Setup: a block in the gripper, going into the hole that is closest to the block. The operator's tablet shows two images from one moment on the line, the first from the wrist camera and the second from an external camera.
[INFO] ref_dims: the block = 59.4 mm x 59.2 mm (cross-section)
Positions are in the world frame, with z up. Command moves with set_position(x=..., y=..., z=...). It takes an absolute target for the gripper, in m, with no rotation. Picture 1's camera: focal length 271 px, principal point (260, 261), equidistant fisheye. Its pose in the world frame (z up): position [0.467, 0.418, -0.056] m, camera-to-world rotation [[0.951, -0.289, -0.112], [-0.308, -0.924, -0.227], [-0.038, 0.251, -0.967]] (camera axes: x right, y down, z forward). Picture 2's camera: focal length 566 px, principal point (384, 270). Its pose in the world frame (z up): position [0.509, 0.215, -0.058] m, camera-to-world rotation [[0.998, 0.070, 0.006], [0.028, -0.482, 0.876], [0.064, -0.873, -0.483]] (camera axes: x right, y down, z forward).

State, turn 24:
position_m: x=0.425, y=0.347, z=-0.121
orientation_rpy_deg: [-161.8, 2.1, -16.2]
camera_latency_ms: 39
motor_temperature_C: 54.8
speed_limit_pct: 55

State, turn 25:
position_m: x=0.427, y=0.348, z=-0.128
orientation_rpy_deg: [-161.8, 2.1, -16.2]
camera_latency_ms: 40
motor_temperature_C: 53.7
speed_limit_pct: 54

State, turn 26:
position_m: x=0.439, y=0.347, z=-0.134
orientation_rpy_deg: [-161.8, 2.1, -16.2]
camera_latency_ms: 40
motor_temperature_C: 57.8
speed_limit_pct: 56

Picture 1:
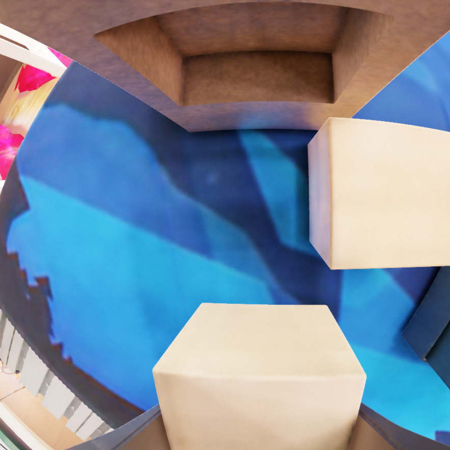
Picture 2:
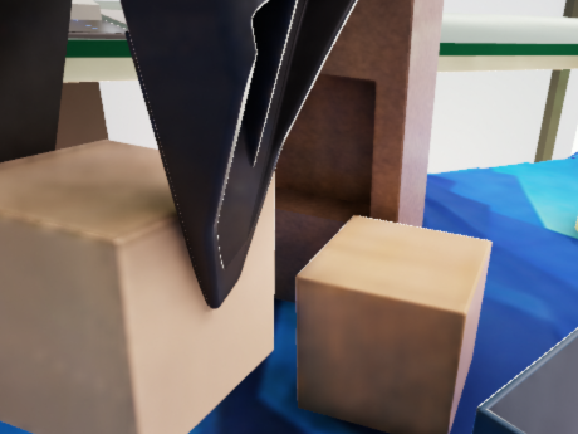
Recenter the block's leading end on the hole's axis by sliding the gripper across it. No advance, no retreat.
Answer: set_position(x=0.436, y=0.348, z=-0.125)
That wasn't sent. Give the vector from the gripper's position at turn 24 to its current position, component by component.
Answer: x=0.014, y=0.000, z=-0.013
